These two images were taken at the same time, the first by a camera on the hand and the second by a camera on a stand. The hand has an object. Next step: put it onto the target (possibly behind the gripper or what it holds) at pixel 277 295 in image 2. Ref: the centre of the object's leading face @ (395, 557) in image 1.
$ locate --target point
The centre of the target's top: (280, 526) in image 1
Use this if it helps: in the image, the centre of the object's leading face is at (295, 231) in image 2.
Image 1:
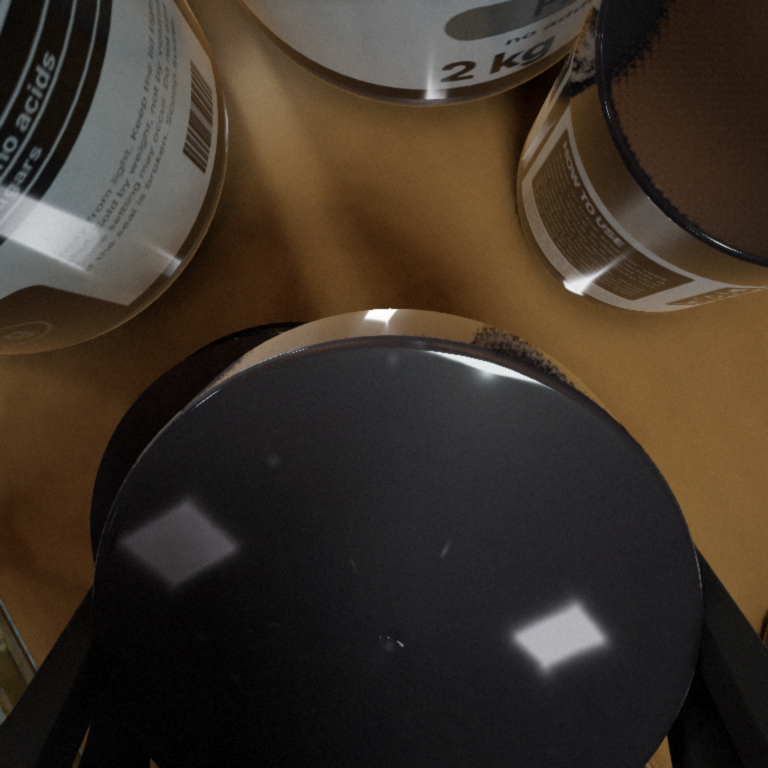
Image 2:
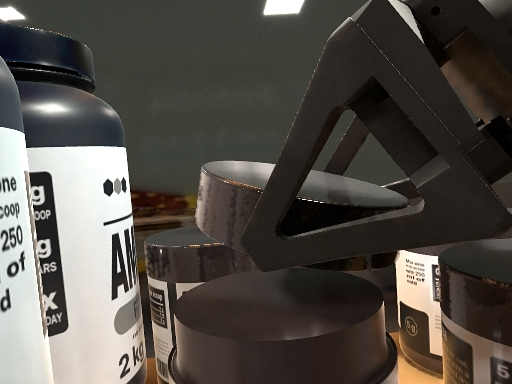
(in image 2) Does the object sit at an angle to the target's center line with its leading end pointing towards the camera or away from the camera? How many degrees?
Away, 5°
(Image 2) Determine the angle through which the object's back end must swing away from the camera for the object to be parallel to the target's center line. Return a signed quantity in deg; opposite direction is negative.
5
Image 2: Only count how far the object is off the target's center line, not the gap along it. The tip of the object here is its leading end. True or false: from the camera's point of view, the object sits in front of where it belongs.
False
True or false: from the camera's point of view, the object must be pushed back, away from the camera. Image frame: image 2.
False
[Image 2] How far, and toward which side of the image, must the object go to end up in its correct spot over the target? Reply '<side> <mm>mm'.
left 9.6mm
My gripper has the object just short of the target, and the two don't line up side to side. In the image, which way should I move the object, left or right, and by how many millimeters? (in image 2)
Left, 9.6 mm
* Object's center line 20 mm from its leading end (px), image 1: (393, 621)
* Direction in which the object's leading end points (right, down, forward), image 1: [0.03, -0.26, 0.96]
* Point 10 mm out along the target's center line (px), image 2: (275, 271)
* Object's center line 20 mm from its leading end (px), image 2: (302, 189)
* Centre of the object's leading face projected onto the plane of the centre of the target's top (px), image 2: (298, 277)
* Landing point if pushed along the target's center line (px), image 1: (397, 531)
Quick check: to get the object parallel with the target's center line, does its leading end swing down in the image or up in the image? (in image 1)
Down
